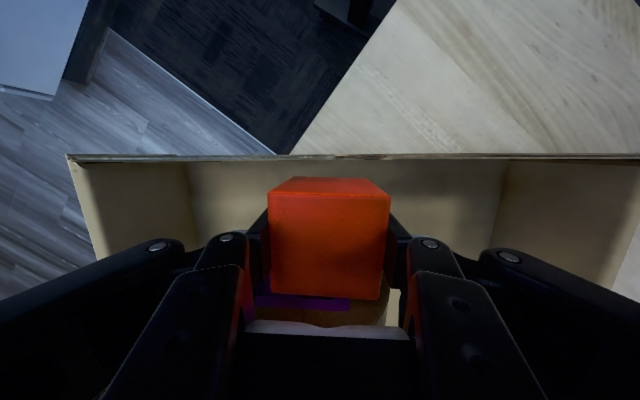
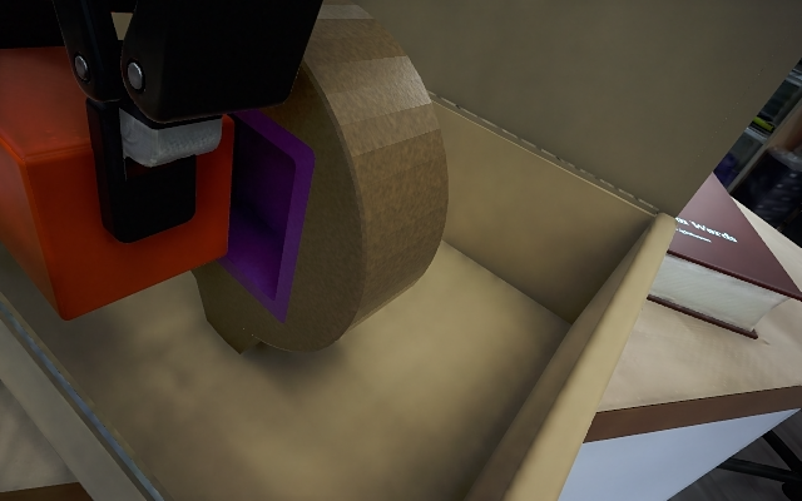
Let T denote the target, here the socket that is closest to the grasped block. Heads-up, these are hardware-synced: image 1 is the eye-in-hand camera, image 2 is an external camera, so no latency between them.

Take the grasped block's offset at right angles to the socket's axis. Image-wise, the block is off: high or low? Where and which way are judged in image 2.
High
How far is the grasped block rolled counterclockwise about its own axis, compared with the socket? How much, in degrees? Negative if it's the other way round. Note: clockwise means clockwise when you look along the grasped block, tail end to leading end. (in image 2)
-1
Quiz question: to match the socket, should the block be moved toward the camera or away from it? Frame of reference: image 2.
Toward it
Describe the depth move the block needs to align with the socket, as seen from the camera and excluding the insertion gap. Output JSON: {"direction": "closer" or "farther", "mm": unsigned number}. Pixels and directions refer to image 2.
{"direction": "closer", "mm": 15.4}
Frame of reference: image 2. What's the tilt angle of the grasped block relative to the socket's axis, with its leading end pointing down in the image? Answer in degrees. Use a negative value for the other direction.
0
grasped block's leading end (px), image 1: [325, 266]
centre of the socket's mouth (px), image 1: [290, 263]
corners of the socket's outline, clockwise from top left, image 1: [263, 241], [333, 244], [336, 300], [223, 293]
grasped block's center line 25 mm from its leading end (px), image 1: [327, 227]
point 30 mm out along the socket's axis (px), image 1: [290, 218]
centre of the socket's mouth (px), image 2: [228, 193]
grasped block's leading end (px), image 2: [185, 153]
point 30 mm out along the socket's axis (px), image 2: [132, 224]
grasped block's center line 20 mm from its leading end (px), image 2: [122, 168]
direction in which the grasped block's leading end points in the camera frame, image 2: [0.61, -0.37, 0.70]
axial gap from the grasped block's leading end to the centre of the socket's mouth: 1.3 mm
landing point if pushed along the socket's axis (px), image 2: [188, 152]
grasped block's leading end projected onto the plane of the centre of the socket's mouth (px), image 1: [325, 268]
